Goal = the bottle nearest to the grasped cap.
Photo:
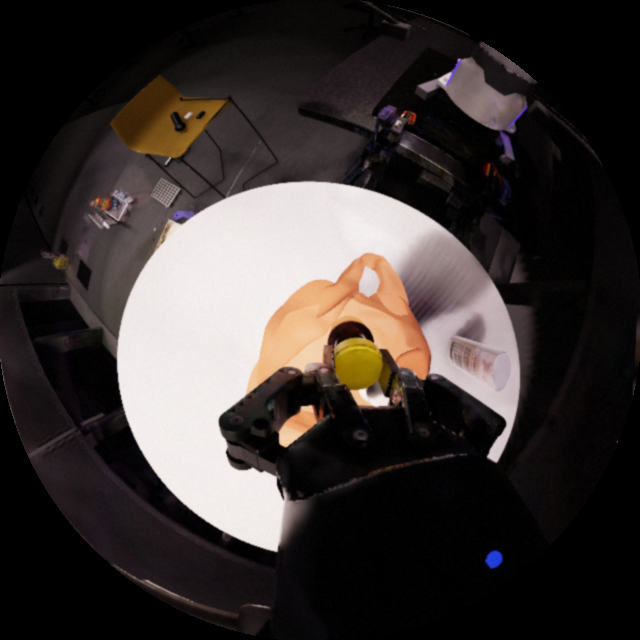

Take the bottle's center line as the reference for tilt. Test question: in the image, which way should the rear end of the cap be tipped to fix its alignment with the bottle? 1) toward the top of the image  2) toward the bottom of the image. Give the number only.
1

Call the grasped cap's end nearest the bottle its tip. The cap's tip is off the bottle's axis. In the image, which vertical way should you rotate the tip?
Down

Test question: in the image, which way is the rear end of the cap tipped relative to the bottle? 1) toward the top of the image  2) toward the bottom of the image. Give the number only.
2
